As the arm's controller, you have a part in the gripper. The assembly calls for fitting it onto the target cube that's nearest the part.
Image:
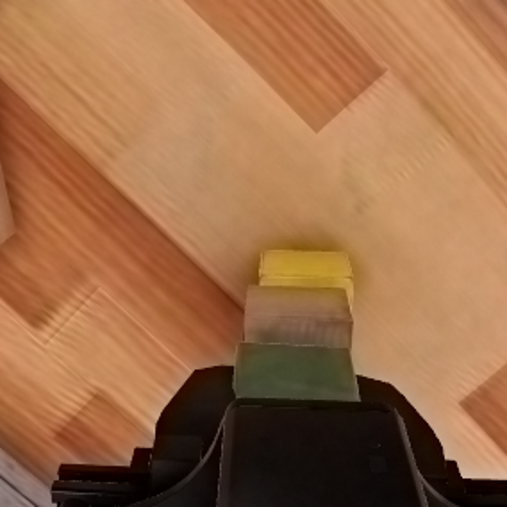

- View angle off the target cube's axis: 23 degrees
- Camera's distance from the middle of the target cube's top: 22.2 cm
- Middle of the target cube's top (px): (296, 368)

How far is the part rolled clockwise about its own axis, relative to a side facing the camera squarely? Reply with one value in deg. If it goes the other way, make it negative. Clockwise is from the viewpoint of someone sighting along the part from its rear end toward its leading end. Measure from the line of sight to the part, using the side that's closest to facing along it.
6
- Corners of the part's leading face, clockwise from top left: (236, 339), (351, 345), (339, 442), (232, 437)
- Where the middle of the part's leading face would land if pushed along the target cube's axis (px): (289, 368)

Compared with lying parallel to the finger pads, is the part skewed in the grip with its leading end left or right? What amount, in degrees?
Can't tell exactly from this view: somewhere between 39 degrees left and 7 degrees right. A closer look or another angle would help.
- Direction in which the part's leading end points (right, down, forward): [-0.06, -0.53, 0.85]
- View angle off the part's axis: 30 degrees
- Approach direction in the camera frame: [-0.05, -0.45, 0.89]
